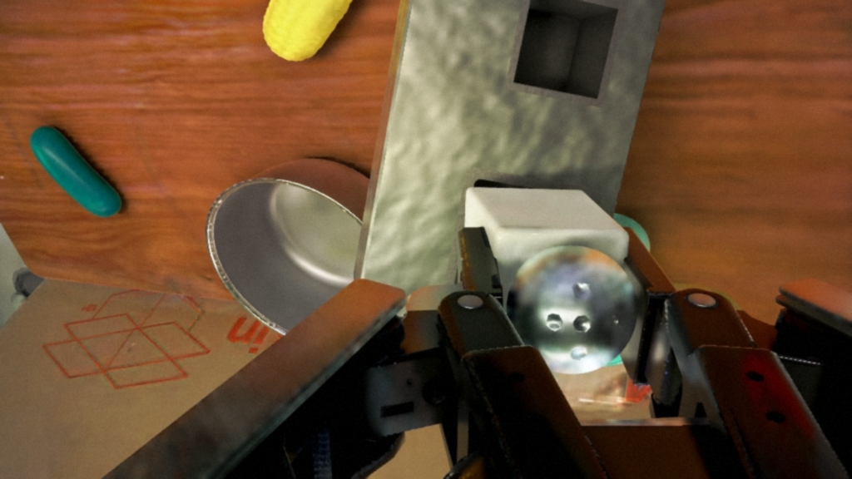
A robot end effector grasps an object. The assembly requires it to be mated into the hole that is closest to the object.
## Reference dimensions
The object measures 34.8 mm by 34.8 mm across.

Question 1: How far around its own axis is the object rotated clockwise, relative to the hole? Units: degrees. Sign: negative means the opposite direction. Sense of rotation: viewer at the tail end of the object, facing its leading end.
-9
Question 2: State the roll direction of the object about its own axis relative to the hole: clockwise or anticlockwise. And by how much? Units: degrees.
9° anticlockwise
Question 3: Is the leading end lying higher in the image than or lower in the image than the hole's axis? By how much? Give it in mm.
3.9 mm higher
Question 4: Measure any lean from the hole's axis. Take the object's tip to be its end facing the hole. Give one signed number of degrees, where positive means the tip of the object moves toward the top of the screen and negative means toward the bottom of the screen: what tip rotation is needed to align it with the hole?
3
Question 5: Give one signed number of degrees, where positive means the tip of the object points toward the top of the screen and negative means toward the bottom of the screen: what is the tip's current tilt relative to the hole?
-3
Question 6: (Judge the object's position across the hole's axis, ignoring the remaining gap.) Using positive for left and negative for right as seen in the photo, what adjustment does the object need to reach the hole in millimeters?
-3.8 mm
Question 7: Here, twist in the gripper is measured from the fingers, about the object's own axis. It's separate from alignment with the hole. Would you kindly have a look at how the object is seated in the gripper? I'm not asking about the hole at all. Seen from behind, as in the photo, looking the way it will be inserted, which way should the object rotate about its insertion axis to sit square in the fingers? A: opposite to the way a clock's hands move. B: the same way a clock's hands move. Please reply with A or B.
A
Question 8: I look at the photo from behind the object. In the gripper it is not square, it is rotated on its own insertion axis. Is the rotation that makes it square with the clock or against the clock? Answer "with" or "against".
against
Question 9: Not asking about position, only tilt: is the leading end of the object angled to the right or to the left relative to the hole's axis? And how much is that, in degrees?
6° right
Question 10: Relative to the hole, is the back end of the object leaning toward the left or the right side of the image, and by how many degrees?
Toward the left side, 6 degrees
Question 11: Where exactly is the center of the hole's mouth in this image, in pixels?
(521, 247)
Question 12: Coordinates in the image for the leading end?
(522, 246)
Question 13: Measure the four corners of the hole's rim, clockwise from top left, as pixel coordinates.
(475, 178), (591, 198), (564, 312), (451, 295)
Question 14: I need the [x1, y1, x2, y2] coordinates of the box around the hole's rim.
[451, 178, 591, 312]
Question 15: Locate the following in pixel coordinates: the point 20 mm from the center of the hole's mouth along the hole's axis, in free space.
(538, 262)
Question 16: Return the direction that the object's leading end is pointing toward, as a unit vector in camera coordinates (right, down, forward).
[-0.01, -0.17, 0.98]
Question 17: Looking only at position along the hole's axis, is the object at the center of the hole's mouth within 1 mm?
no
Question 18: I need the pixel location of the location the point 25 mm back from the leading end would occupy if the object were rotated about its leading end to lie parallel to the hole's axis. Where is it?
(545, 268)
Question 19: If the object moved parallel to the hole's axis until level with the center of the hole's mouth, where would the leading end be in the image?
(510, 235)
